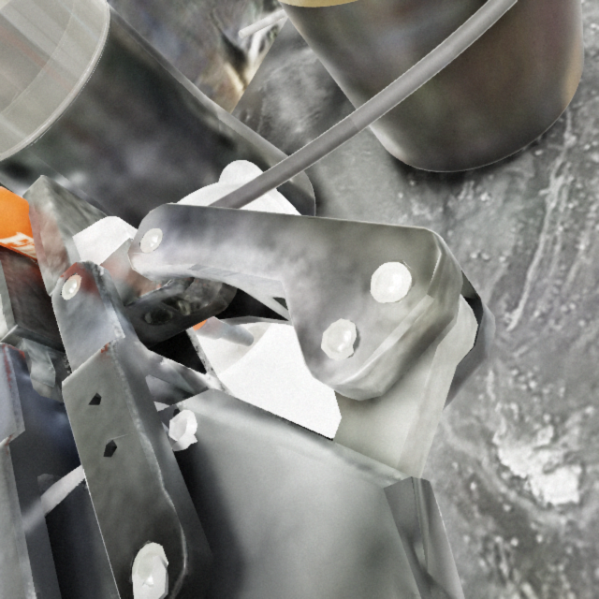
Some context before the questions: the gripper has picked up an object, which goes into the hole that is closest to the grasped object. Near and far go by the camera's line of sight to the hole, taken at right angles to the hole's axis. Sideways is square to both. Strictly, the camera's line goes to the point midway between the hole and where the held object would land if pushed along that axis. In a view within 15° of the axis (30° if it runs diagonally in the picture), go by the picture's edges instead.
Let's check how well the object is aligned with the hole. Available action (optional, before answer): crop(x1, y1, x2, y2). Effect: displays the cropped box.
crop(190, 280, 300, 390)
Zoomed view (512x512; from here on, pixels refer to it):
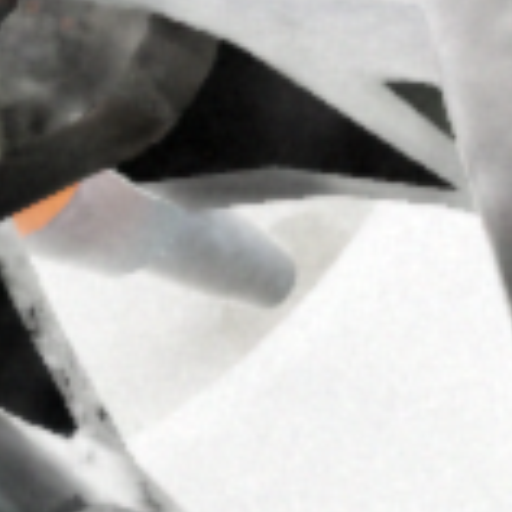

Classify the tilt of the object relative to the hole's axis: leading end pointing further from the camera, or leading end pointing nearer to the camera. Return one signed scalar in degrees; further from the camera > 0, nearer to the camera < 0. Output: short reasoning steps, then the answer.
Leading end at (285, 285)
20 mm back along its center line: (145, 216)
If it were straight, that would be at (139, 195)
The difference has a component of 15.7 px nearer to the camera
At about 9.58 px/mm, that's 15.7 / 9.58 = 1.6 mm
Its rear end leans asin(1.6 / 20) = 5° that way, so its leading end points further from the camera
=> 5

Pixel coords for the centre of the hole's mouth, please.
(294, 293)

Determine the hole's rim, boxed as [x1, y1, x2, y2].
[221, 211, 369, 377]

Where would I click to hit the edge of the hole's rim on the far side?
(238, 258)

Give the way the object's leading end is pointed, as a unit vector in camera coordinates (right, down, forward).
[0.46, 0.32, 0.83]

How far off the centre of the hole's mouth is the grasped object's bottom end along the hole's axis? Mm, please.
1.2 mm

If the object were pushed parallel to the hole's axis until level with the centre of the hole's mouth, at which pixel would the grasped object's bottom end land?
(293, 290)
